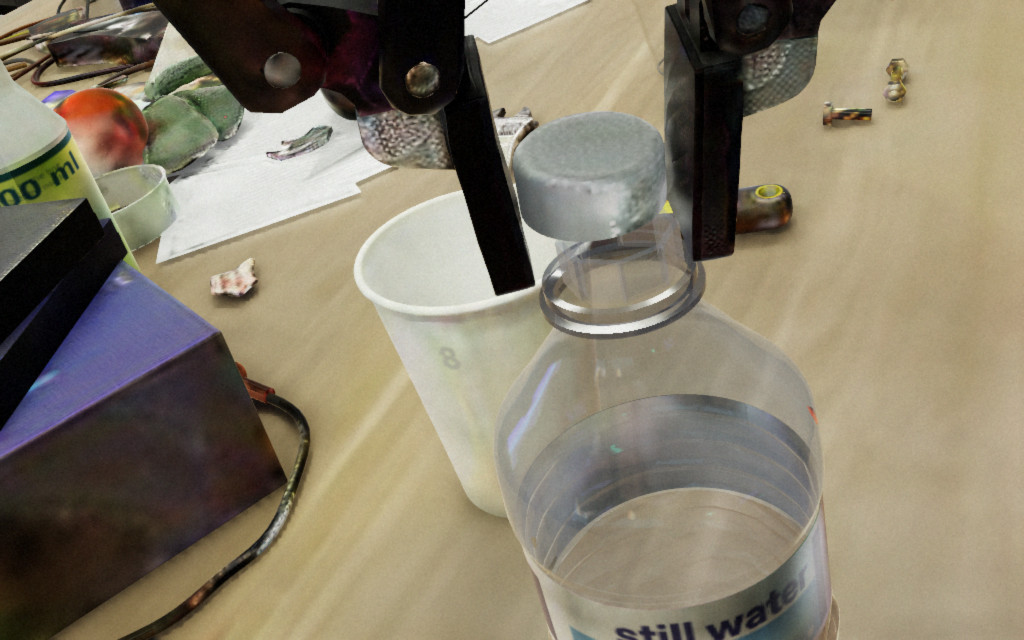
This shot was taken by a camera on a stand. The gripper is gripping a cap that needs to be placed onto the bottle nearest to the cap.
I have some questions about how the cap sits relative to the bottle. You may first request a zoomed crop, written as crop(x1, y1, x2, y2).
crop(480, 90, 760, 370)
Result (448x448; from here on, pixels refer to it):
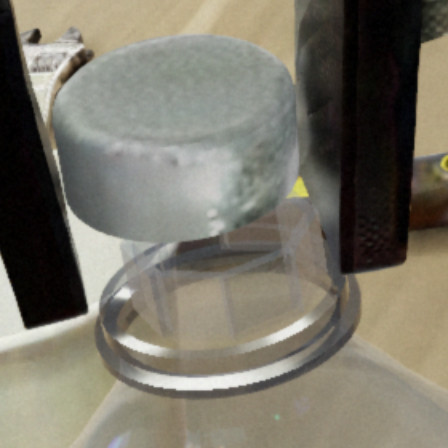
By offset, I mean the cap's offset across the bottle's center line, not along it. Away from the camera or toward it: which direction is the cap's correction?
Toward the camera.
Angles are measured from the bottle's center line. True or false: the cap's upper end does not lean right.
false
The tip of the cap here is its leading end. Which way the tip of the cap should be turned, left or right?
It should be turned to the right.
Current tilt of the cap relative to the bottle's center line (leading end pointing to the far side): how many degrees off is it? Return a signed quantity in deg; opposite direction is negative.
4
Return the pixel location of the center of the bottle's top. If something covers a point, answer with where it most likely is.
(217, 227)
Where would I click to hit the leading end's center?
(181, 175)
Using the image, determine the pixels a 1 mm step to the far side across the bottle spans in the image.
4.6
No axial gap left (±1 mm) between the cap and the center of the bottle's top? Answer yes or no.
No
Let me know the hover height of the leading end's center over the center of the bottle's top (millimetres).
4 mm
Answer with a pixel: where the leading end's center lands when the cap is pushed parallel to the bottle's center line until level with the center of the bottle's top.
(187, 207)
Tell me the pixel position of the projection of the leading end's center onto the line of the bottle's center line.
(211, 195)
